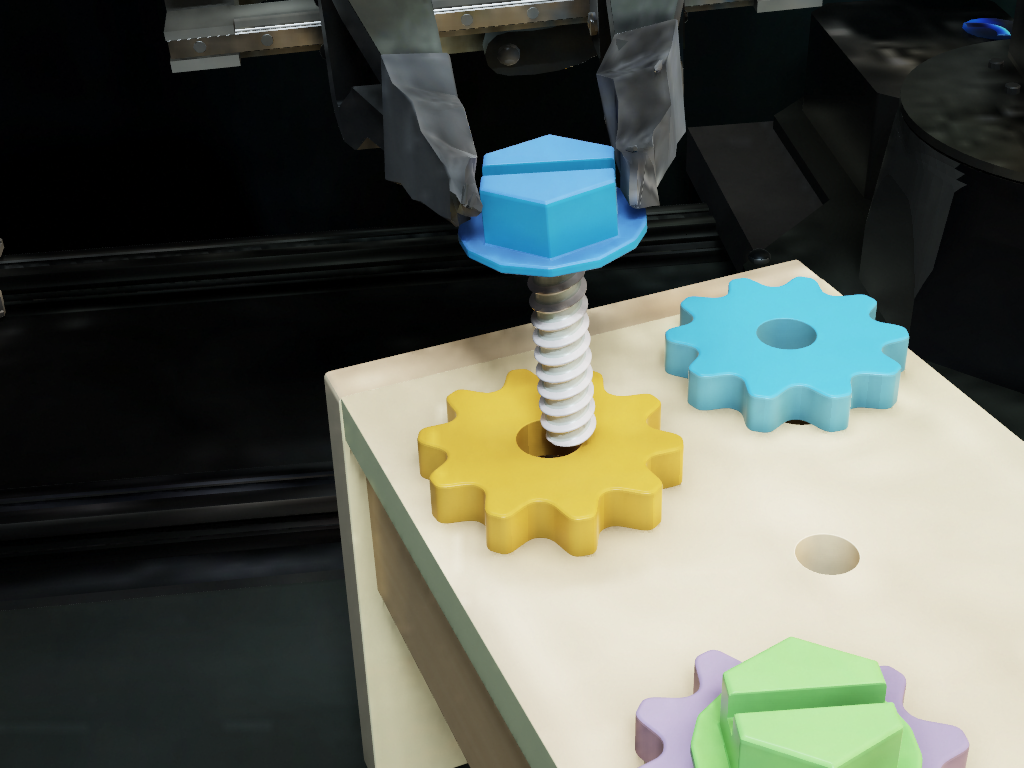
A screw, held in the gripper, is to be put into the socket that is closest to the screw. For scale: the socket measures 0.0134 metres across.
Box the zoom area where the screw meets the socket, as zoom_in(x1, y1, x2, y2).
zoom_in(470, 170, 790, 490)
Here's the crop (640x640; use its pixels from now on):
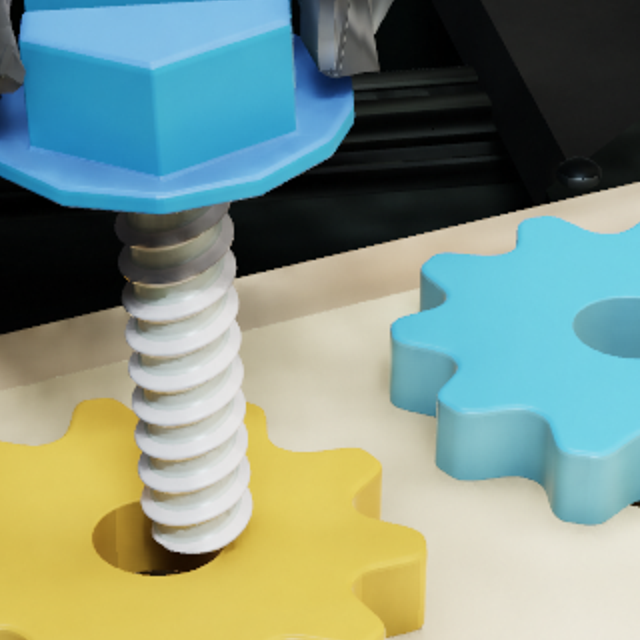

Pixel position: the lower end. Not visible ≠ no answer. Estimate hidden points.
(200, 526)

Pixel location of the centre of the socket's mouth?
(159, 535)

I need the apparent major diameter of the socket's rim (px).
133 px

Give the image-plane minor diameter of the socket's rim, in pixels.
76 px

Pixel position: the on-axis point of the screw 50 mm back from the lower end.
(164, 88)

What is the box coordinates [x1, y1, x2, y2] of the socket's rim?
[92, 498, 225, 574]

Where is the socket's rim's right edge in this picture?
(226, 534)

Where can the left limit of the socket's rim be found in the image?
(91, 536)

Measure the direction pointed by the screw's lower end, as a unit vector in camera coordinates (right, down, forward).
[0.09, 0.82, 0.57]

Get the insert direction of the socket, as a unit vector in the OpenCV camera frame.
[0.03, 0.84, 0.55]

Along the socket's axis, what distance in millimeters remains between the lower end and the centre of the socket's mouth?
0.9 mm

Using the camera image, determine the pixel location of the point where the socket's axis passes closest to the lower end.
(159, 528)

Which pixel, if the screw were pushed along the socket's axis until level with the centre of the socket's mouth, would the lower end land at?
(200, 533)

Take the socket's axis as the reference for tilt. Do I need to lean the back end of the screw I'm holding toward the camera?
No.

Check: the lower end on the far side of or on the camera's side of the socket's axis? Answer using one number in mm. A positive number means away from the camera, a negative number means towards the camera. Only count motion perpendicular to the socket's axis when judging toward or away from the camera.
+0.3

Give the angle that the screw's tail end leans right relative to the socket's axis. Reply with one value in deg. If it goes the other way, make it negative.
-3

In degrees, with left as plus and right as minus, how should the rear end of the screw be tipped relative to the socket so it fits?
-3°
